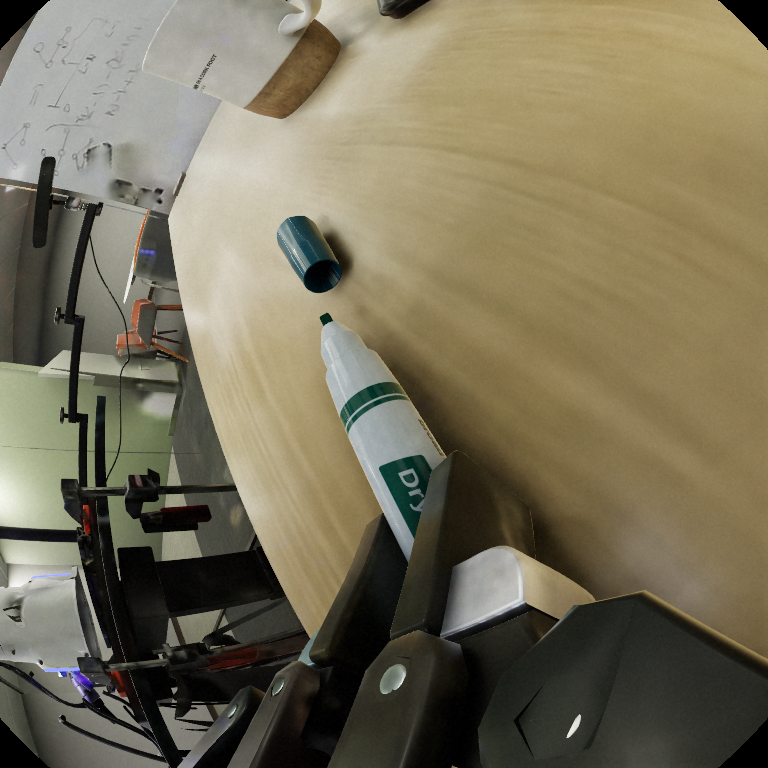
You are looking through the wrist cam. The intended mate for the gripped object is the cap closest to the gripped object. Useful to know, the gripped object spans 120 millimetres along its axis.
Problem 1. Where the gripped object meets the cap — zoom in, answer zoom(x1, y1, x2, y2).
zoom(210, 210, 390, 390)
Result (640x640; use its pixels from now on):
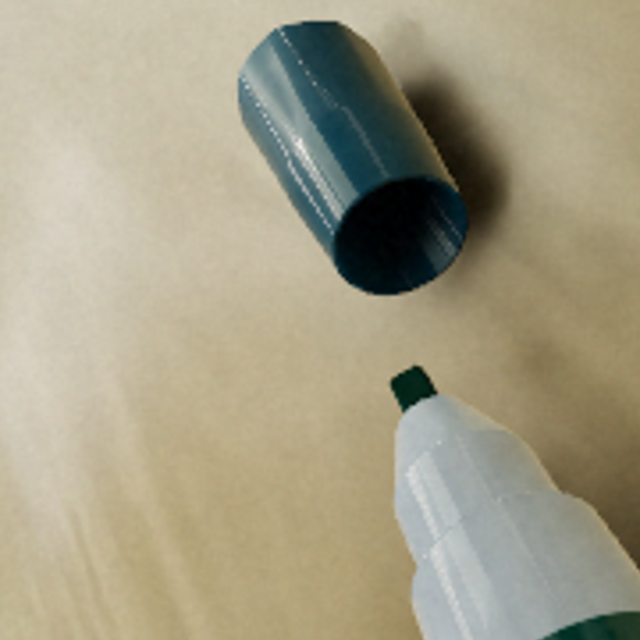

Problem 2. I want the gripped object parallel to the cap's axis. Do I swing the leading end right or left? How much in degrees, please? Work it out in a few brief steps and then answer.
Leading end at x=408, y=377
30 mm back along its center line: x=540, y=626
If it were straight, that would be at x=545, y=626
The difference has a component of 3.6 px left
At about 13.69 px/mm, that's 3.6 / 13.69 = 0.3 mm
Its rear end leans asin(0.3 / 30) = 1° that way, so its leading end points right
Final answer: Left, 1°

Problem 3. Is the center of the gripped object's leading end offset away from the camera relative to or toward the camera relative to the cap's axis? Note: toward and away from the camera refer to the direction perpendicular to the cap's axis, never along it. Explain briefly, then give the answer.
Leading end at x=408, y=377, cap at x=401, y=237
Gap along the axis ≈ 15.8 mm
Pushed straight in, it lands at x=355, y=280
Its miss has a component of 14.6 px away from the camera
Scale that way ≈ 8.06 px/mm
Offset = 14.6 / 8.06 = 1.8 mm
Final answer: Away

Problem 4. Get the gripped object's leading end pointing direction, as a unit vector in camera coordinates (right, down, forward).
[-0.43, -0.72, 0.54]
